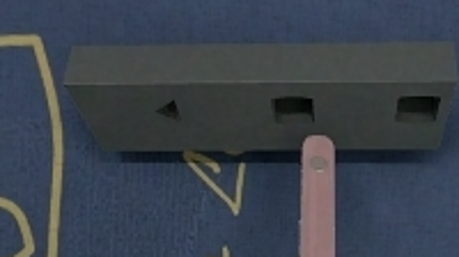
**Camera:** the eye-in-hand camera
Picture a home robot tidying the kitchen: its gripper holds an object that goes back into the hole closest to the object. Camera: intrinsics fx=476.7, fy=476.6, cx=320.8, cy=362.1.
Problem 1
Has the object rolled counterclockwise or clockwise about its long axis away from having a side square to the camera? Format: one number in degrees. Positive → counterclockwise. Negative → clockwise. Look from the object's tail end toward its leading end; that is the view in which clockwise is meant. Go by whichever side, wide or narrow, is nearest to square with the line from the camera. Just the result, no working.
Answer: -4
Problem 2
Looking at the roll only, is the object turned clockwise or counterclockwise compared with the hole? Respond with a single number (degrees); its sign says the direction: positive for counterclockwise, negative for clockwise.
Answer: -7
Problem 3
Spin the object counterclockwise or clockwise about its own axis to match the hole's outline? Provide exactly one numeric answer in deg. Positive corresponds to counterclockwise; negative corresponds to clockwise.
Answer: 7
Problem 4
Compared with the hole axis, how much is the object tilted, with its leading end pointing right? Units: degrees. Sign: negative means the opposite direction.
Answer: -1
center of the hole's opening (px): [293, 110]
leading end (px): [317, 141]
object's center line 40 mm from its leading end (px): [316, 236]
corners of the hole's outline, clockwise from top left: [270, 97], [312, 96], [314, 123], [274, 123]
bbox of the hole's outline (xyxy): [270, 96, 314, 123]
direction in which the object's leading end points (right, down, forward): [0.01, -0.95, 0.31]
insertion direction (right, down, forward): [0.02, -0.94, 0.34]
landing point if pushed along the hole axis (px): [318, 112]
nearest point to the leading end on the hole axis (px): [291, 140]
